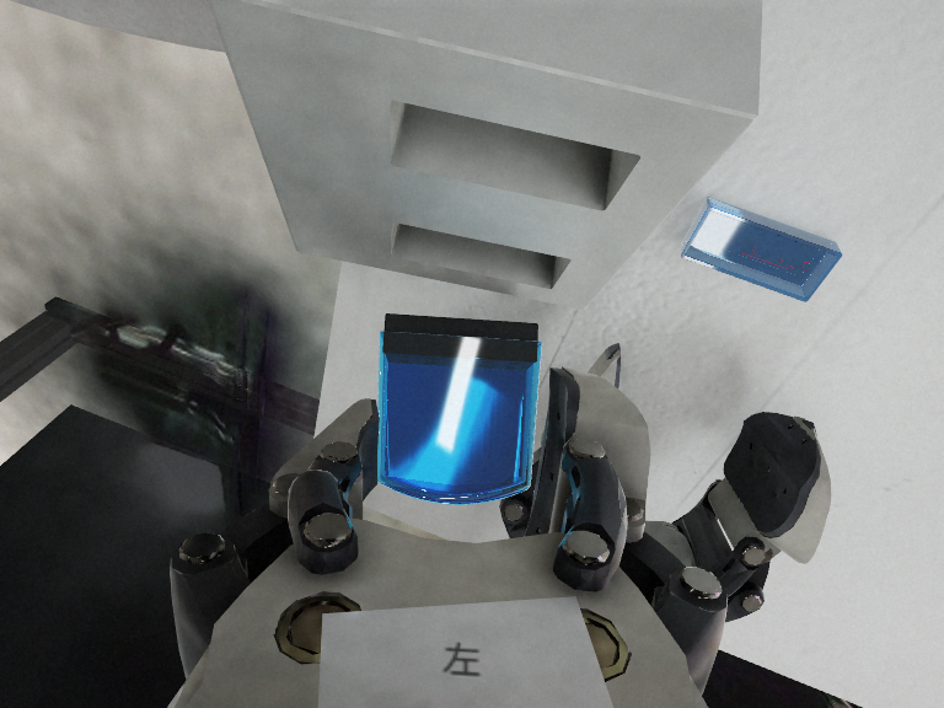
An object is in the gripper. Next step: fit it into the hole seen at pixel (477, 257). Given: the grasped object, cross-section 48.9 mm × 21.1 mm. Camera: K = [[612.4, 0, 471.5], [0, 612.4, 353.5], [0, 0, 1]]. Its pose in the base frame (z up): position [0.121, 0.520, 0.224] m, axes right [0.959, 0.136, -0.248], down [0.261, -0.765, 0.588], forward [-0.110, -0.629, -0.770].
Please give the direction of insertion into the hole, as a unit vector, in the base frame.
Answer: [-0.12, 0.57, -0.81]

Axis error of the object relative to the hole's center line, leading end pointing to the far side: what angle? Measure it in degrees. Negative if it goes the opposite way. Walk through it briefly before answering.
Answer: If it were straight, the object would be seen about 71° from end-on
It's seen about 76° from end-on
Its rear end leans 76 - 71 = 5° to the far side, so its leading end points to the near side
Answer: -5

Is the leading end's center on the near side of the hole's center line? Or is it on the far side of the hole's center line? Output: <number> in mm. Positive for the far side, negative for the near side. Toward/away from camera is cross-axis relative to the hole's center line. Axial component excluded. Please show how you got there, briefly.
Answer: Leading end at (460, 323), hole at (477, 257)
Gap along the axis ≈ 13.2 mm
Pushed straight in, it lands at (467, 285)
Its miss has a component of 28.4 px to the far side
Scale that way ≈ 1.33 px/mm
Offset = 28.4 / 1.33 = 21.4 mm
Answer: 21.4

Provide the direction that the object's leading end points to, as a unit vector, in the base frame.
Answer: [-0.23, 0.64, -0.74]

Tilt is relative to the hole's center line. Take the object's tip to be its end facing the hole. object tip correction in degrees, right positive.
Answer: 7

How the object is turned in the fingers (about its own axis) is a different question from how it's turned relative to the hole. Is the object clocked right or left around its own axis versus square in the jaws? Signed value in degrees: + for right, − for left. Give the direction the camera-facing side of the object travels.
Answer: 2

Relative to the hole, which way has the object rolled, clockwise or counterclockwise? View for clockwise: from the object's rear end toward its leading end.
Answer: counterclockwise

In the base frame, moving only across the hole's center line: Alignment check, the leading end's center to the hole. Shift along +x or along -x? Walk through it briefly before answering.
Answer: Move right ≈ 1.3 mm, along [0.99, -0.02, -0.16]
Move to the far side ≈ -21.3 mm, along [-0.10, -0.82, -0.56]
x: 1.3 × 0.99 + -21.3 × -0.1 = 3.4 mm
Answer: +x

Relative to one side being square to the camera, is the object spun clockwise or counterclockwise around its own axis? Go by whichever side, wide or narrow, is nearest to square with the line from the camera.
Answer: clockwise
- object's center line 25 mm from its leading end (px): (456, 401)
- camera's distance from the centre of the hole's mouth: 17.9 cm
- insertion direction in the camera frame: [0.16, -0.95, 0.28]
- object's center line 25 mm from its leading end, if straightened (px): (447, 399)
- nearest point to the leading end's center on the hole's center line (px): (469, 300)
